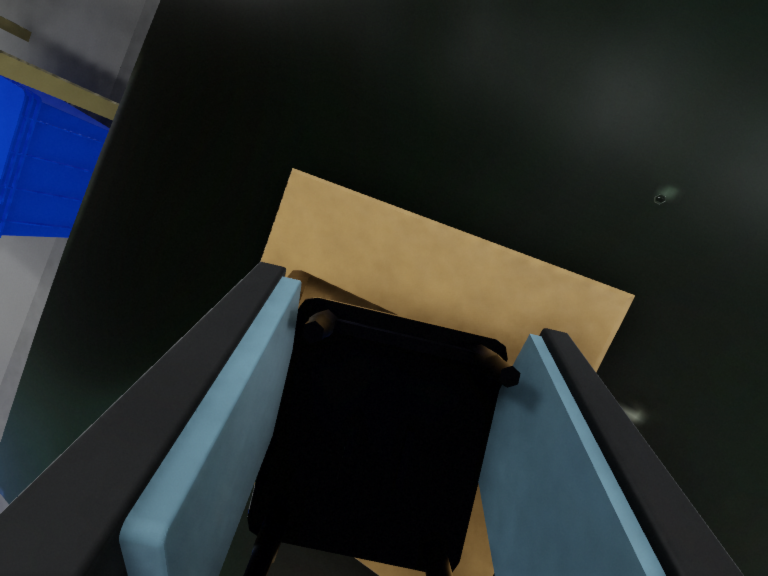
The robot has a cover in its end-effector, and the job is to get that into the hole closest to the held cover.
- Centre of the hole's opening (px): [328, 384]
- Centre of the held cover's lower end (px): [378, 431]
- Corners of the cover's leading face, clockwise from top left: [302, 291], [508, 341], [453, 568], [245, 524]
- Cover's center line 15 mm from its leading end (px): [381, 472]
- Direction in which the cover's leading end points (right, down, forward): [-0.04, 0.00, 1.00]
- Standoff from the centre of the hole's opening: 0.017 m
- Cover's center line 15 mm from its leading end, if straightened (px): [343, 470]
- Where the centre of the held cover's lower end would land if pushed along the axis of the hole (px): [404, 403]
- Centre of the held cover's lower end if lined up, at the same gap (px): [288, 406]

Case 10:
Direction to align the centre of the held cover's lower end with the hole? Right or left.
Left

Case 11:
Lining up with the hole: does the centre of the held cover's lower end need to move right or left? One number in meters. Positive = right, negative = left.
-0.020

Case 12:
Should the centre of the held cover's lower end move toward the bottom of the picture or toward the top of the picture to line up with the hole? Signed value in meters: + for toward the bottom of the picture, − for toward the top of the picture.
-0.003

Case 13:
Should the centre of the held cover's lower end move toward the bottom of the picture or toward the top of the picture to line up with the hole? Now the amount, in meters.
Up, 0.003 m

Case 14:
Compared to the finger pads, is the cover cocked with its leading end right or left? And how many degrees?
Right, 1°

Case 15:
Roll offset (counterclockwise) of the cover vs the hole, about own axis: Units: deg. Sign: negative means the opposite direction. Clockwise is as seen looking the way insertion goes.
9

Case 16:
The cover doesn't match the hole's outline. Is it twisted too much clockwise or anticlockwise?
anticlockwise

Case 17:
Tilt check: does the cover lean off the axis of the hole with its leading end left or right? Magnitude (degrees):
Left, 22°

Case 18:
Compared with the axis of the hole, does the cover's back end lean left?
No
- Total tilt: 22°
